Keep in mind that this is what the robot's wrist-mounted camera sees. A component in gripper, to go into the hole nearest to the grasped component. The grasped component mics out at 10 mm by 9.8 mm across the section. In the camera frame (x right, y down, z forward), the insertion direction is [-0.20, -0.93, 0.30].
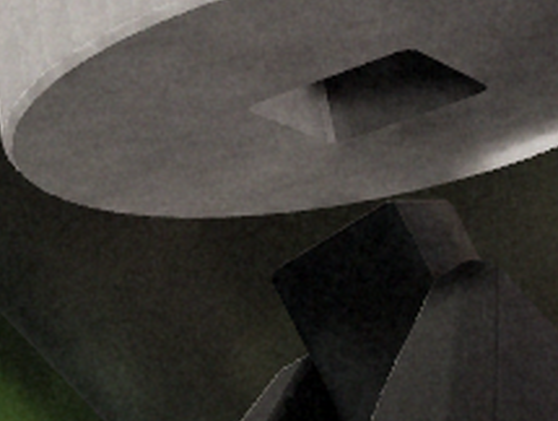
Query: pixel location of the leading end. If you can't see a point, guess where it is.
[359, 233]

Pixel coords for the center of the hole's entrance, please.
[370, 98]

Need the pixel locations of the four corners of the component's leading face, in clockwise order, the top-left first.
[262, 273], [392, 194], [451, 194], [328, 268]

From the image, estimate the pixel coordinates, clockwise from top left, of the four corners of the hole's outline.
[242, 108], [410, 46], [492, 88], [334, 144]

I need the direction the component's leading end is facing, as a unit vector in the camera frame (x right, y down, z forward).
[-0.46, -0.87, 0.19]

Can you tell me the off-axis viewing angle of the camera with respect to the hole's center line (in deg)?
71

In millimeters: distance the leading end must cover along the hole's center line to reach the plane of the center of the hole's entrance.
5.7 mm

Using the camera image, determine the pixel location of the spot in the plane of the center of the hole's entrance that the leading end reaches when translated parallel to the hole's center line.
[341, 148]

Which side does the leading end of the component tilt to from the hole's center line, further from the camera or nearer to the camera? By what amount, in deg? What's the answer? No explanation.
5 deg nearer

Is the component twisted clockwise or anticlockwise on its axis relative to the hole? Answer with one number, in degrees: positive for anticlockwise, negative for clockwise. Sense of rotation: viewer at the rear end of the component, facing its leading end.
-1

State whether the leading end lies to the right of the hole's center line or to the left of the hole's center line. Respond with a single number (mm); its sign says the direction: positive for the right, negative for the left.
-2.3

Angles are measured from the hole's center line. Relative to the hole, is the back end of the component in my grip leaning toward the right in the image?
Yes

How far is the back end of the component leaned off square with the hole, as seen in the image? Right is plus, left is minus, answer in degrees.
16°

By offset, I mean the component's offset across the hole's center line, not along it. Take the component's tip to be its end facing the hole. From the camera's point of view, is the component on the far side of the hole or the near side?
The far side

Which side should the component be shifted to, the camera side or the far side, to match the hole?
The camera side, 8.4 mm.

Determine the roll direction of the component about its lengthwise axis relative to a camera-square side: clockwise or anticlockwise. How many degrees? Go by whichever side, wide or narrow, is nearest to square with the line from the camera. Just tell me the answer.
21 deg anticlockwise
